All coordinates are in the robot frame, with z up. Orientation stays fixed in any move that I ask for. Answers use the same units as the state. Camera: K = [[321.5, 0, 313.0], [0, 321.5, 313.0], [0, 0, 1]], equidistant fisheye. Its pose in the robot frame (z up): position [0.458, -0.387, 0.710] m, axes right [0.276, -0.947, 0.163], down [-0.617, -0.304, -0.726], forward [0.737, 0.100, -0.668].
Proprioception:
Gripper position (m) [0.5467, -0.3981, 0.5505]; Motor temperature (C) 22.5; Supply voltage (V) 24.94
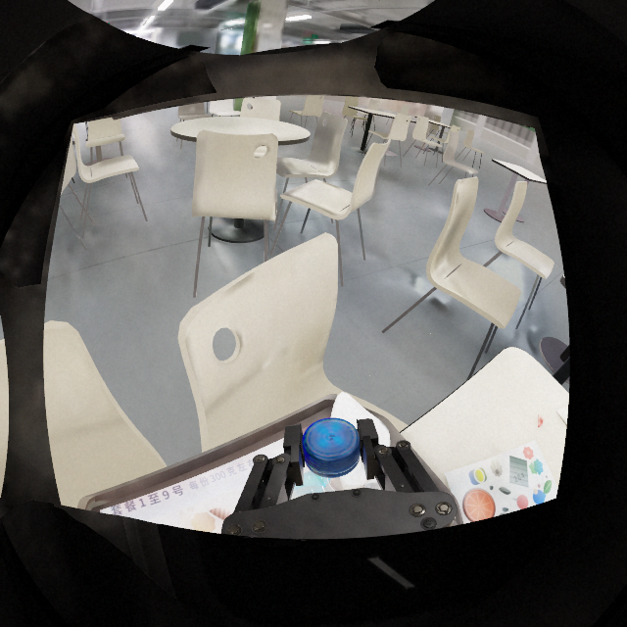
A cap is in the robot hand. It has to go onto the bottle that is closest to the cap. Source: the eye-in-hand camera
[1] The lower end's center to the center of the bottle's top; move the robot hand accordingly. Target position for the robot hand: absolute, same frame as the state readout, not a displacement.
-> [0.5493, -0.4148, 0.5367]
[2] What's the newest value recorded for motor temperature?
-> 22.5 C
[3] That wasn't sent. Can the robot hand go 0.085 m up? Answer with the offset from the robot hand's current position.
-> [0.0000, 0.0000, 0.0850]
